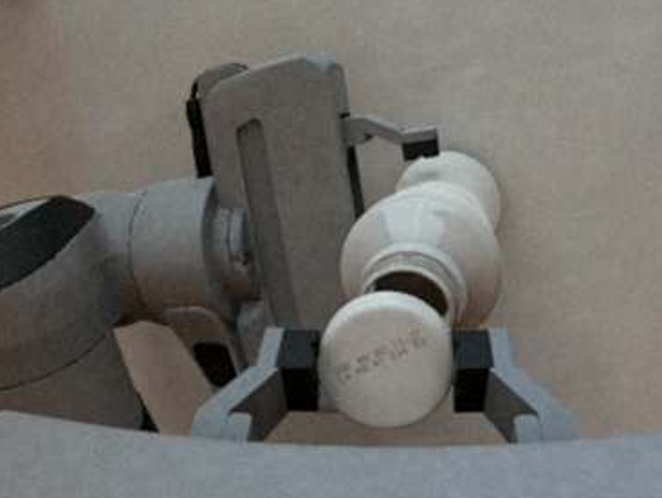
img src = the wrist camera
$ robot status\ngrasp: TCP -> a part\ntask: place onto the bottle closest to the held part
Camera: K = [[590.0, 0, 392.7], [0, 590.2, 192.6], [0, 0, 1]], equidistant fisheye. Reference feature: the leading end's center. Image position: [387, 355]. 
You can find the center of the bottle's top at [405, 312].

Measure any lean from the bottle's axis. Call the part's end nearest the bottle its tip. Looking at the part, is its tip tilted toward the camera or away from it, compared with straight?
away
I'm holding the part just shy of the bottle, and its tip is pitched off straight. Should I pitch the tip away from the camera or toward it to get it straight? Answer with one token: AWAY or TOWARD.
TOWARD
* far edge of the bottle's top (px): [389, 351]
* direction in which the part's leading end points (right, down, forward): [0.02, -0.03, 1.00]
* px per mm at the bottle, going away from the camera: 2.6
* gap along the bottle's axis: 33.0 mm
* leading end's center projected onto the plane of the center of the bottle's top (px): [404, 312]
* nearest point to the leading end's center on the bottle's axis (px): [388, 356]
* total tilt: 13°
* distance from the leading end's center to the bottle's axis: 0.3 mm
